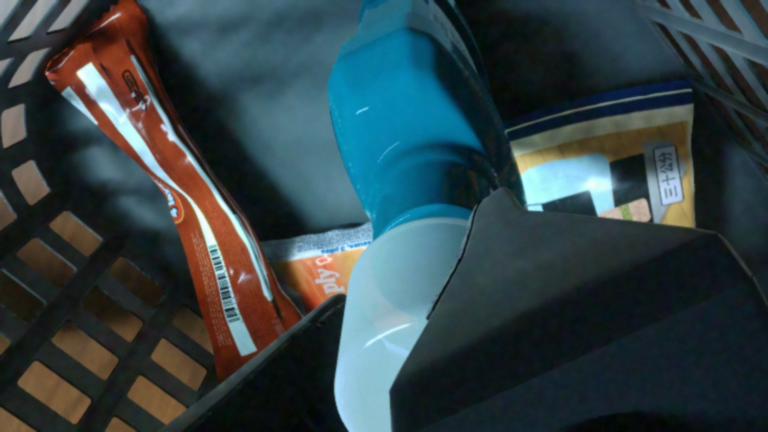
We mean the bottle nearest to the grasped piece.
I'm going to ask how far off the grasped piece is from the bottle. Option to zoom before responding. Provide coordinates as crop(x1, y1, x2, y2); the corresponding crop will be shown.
crop(300, 130, 570, 400)
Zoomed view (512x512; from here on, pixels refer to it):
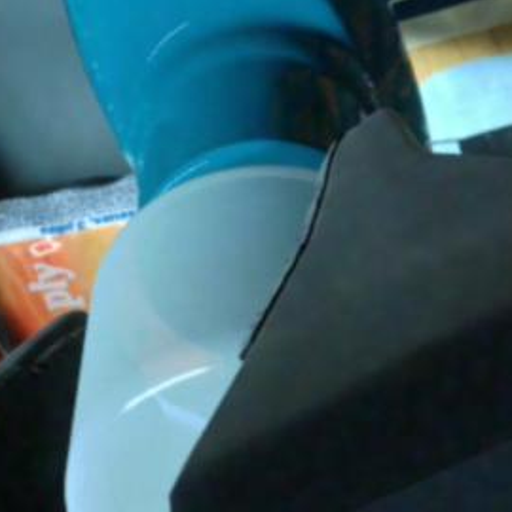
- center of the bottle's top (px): (263, 261)
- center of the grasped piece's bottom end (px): (263, 309)
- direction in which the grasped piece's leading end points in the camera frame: [0.03, -0.50, 0.87]
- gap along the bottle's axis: 5 mm
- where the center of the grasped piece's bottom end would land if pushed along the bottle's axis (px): (261, 281)
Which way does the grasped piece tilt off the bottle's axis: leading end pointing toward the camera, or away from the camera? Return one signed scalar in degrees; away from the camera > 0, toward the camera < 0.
-3
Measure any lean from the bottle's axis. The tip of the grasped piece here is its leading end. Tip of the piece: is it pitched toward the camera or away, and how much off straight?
Toward, 3°
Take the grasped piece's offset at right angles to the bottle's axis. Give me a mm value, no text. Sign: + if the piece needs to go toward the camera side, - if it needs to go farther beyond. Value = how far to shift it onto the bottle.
2
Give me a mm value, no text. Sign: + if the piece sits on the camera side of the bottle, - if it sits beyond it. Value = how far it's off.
-2
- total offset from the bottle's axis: 2 mm
